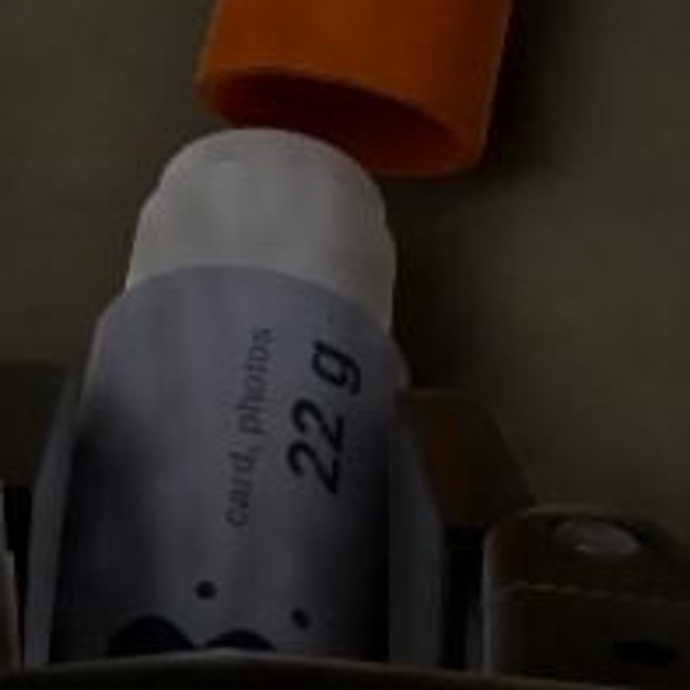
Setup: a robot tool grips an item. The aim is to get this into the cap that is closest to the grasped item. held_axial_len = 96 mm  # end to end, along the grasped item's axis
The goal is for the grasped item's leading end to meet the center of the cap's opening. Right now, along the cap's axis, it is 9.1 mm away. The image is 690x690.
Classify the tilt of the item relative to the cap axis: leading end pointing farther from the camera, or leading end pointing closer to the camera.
Farther
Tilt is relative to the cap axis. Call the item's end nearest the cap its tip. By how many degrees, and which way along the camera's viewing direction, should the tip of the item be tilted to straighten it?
26° toward the camera
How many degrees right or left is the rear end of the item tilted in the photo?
4° right.
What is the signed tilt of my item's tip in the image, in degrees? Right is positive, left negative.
-4°
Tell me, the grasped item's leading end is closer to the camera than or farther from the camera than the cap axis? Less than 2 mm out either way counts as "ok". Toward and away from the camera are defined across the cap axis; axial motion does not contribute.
ok
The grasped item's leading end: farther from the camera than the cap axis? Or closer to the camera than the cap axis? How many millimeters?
0.2 mm farther
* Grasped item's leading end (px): (270, 207)
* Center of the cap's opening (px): (335, 125)
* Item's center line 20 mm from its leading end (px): (246, 384)
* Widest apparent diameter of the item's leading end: 228 px
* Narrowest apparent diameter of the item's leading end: 149 px
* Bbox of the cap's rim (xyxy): [209, 74, 465, 171]
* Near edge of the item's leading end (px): (282, 130)
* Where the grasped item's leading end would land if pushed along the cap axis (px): (291, 115)
